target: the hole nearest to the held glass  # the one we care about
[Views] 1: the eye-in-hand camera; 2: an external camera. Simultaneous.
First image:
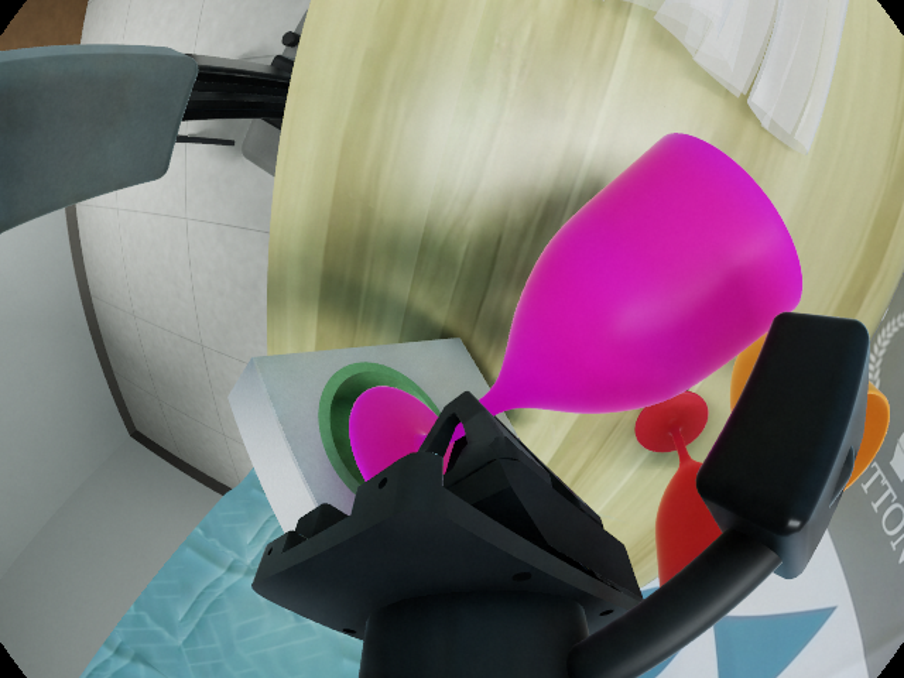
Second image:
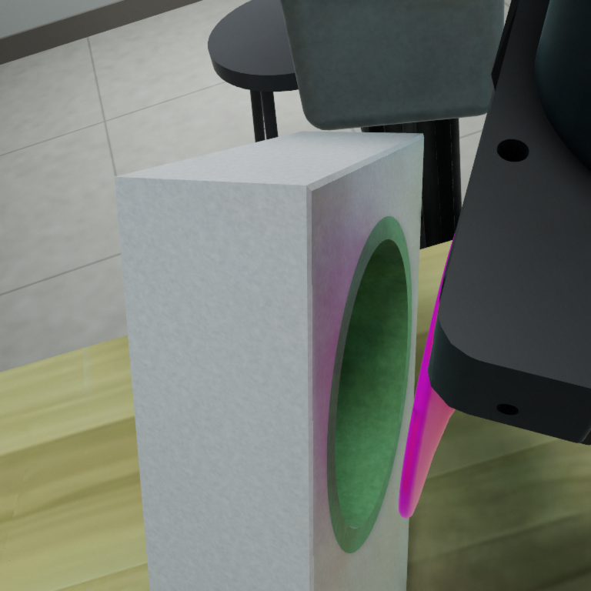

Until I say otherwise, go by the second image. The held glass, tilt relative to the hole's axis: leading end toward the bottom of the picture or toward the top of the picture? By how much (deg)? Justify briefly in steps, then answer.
Leading end at [433, 362]
10 mm back along its center line: [474, 371]
If it were straight, that would be at [474, 368]
The difference has a component of 3.9 px toward the bottom of the picture
At about 4.11 px/mm, that's 3.9 / 4.11 = 0.9 mm
Its tail end leans asin(0.9 / 10) = 5° that way, so its leading end points toward the top of the picture
Answer: up, 5°
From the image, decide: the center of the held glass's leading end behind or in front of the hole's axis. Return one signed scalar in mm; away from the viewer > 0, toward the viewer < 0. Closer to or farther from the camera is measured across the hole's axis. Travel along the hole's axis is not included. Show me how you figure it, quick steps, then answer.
The second image: leading end at [433, 362], hole at [377, 381]
The first image: leading end at [413, 455], hole at [395, 435]
Let g be the gap along the axis, d the offset away from the second image's camera, and s the offset downward in the second image
s ≈ -6.8 mm
In the second image it looks 13.1 mm out along the axis: 0.98 g + 0.22 d = 13.1
In the first image it looks 12.6 mm across the axis (down is positive): -0.84 d + 0.54 s = 12.6
Solving: g = 17.7 mm, d = -19.4 mm
Answer: -19.4
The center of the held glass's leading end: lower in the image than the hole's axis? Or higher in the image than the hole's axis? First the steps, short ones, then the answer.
Leading end at [433, 362], hole at [377, 381]
Gap along the axis ≈ 17.7 mm
Pushed straight in, it lands at [364, 354]
Its miss has a component of 25.5 px toward the top of the picture
Scale that way ≈ 3.74 px/mm
Offset = 25.5 / 3.74 = 6.8 mm
Answer: higher
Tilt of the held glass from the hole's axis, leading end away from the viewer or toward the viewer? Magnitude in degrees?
toward, 5°
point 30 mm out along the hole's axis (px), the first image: [432, 410]
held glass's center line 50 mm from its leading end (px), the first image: [496, 401]
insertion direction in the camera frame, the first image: [-0.69, 0.55, 0.47]
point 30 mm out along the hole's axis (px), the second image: [487, 396]
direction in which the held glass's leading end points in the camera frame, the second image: [-0.94, -0.20, 0.27]
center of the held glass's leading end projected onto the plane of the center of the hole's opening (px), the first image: [391, 468]
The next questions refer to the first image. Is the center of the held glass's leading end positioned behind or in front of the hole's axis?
in front
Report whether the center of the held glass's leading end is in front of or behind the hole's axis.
in front
